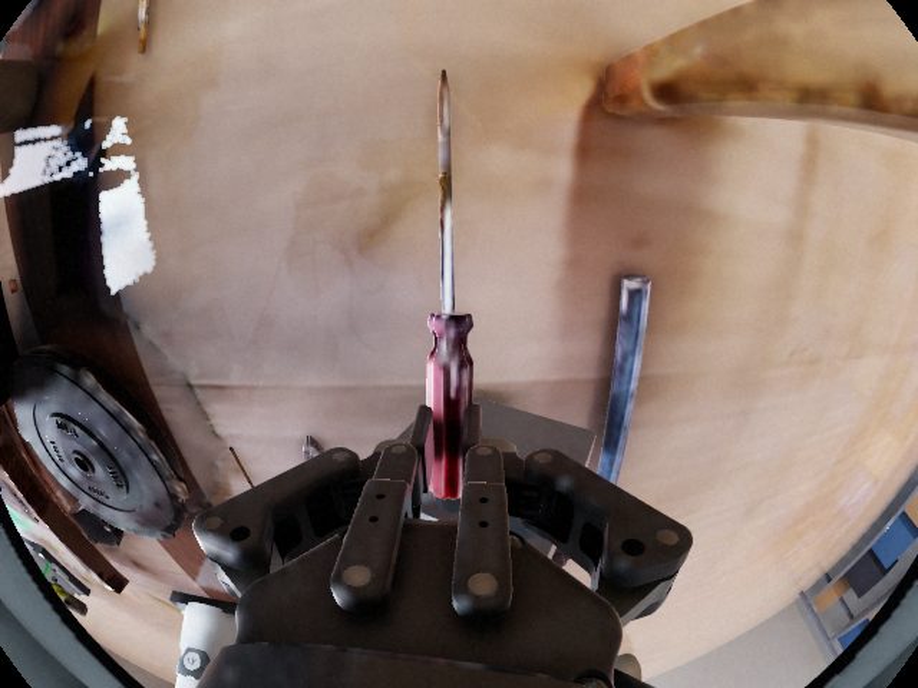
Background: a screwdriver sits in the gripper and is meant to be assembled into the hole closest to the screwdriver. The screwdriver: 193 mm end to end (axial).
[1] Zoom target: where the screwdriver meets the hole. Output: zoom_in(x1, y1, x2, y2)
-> zoom_in(310, 300, 600, 590)
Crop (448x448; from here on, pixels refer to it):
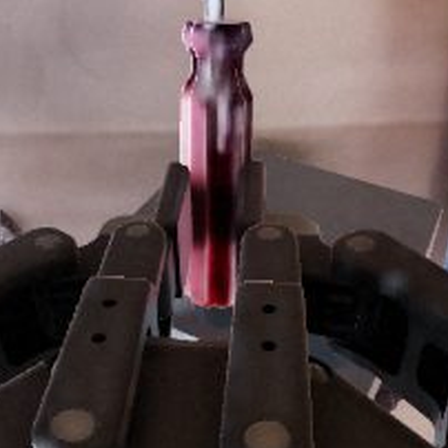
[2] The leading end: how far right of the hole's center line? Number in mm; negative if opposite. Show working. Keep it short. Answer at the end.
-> Leading end at [215, 296], hole at [226, 301]
Gap along the axis ≈ 14.4 mm
Pushed straight in, it lands at [217, 323]
Its miss has a component of 10.3 px left
Scale that way ≈ 3.05 px/mm
Offset = 10.3 / 3.05 = 3.4 mm
Final answer: -3.4
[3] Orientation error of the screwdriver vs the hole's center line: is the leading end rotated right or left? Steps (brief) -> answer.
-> Leading end at [215, 296]
50 mm back along its center line: [215, 143]
If it were straight, that would be at [207, 172]
The difference has a component of 8.5 px right
At about 3.8 px/mm, that's 8.5 / 3.8 = 2.2 mm
Its tail end leans asin(2.2 / 50) = 3° that way, so its leading end points left
Final answer: left
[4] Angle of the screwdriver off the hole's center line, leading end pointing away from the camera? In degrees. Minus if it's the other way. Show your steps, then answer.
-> If it were straight, the screwdriver would be seen about 38° from end-on
It's seen about 57° from end-on
Its tail end leans 57 - 38 = 19° farther from the camera, so its leading end points closer to the camera
Final answer: -19
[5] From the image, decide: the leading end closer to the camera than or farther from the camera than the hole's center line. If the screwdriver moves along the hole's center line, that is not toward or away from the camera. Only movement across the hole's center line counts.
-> closer
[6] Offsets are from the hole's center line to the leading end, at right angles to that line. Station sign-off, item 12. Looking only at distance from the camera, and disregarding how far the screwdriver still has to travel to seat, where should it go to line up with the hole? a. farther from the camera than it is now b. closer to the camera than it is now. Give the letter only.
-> a
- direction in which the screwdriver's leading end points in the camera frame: [-0.01, 0.98, 0.18]
